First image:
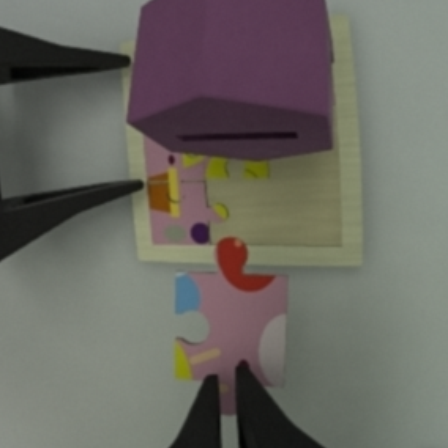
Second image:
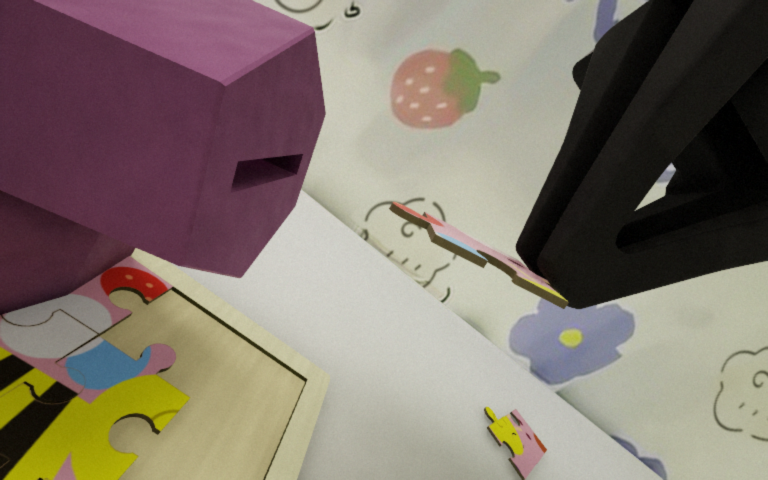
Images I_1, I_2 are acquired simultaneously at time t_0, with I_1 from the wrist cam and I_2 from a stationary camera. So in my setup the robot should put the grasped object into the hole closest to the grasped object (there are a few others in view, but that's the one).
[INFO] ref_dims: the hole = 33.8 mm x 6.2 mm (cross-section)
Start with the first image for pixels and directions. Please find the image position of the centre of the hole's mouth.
[236, 136]

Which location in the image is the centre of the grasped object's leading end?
[230, 236]

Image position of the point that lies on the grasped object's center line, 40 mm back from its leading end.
[230, 385]

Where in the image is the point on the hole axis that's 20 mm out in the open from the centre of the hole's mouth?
[232, 208]

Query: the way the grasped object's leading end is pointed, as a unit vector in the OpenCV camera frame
[0.00, -1.00, 0.07]

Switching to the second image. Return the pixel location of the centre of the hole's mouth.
[274, 169]

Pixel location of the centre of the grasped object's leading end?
[390, 205]

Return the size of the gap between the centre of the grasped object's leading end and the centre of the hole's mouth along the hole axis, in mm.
28 mm

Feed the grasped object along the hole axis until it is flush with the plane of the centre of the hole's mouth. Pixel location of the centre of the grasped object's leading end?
[279, 156]

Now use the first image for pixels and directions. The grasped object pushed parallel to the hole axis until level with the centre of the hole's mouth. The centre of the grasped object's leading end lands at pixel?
[236, 133]

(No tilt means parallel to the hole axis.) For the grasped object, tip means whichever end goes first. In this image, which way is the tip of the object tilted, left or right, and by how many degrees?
Left, 4 degrees

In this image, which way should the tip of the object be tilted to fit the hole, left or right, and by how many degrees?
Right, 4 degrees

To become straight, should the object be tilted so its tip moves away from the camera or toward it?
It should be tilted so its tip moves away from the camera.

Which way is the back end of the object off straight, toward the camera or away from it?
Away from the camera, by 3°.

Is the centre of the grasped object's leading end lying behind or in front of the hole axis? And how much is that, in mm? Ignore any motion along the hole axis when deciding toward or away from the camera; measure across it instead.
In front, 3 mm

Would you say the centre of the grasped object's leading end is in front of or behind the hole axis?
In front

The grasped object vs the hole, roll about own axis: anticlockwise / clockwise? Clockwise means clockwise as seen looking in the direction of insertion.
Clockwise

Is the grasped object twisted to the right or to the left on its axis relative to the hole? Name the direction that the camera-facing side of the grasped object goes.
Right

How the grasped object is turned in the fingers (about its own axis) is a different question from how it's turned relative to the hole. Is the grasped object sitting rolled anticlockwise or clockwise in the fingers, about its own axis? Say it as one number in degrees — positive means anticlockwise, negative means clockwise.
+14
